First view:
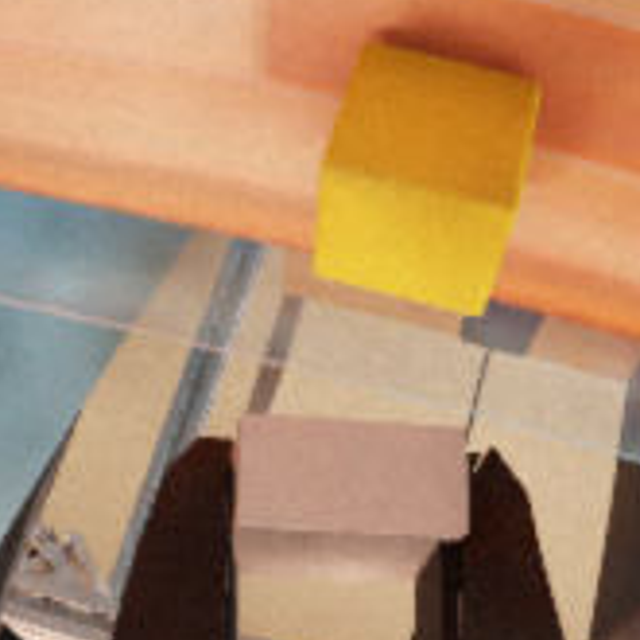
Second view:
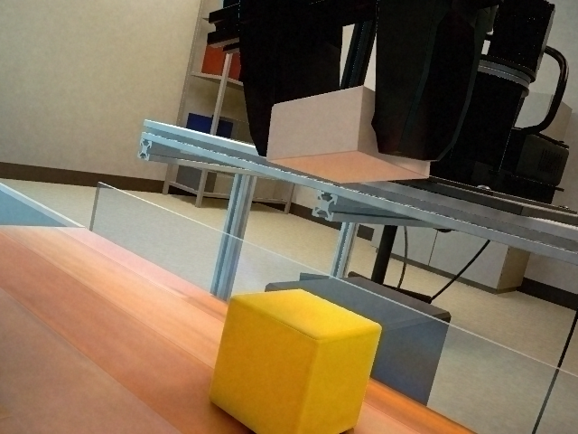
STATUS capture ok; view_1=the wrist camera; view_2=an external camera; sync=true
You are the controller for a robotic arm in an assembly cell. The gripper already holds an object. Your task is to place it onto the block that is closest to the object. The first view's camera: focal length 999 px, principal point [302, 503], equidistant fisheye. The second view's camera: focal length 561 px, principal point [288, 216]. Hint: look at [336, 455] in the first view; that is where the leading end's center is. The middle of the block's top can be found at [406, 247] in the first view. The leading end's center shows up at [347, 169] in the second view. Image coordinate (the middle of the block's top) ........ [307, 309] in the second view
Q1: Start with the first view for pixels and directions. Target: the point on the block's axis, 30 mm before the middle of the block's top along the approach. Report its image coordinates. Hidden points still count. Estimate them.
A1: [361, 412]

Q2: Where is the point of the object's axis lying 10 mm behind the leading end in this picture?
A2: [335, 525]

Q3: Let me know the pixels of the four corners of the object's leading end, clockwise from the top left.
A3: [240, 411], [467, 427], [413, 490], [226, 479]

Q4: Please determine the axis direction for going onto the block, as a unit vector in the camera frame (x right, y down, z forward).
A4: [0.26, -0.89, 0.36]

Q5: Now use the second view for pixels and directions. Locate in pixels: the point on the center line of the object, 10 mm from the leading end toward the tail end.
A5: [351, 130]

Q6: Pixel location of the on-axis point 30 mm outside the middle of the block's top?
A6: [335, 196]

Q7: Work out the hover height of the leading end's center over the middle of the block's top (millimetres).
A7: 37.3 mm

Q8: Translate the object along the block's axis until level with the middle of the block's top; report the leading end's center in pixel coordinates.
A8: [312, 312]

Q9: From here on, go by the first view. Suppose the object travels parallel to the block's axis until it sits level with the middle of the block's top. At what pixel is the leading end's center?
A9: [395, 244]

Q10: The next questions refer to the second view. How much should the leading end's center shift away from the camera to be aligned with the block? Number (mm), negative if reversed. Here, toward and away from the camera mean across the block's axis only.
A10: 1.1

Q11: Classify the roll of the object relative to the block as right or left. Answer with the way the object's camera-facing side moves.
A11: left

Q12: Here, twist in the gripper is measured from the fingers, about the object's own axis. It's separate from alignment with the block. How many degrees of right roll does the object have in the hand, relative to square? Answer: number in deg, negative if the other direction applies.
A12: -6

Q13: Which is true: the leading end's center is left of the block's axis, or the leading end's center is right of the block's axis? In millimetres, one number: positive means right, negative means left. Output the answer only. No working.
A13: 1.4

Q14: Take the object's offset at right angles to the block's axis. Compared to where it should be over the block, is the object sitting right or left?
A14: right

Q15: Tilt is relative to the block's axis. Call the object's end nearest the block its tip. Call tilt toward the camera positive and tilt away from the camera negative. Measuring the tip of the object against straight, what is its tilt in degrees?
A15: +13°

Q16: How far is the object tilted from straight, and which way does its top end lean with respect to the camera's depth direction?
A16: 13 degrees, top end away from the camera

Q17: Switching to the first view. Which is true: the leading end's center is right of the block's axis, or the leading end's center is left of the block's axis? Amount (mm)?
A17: left, 1.7 mm

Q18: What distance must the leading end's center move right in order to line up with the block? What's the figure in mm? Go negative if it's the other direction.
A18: 1.7
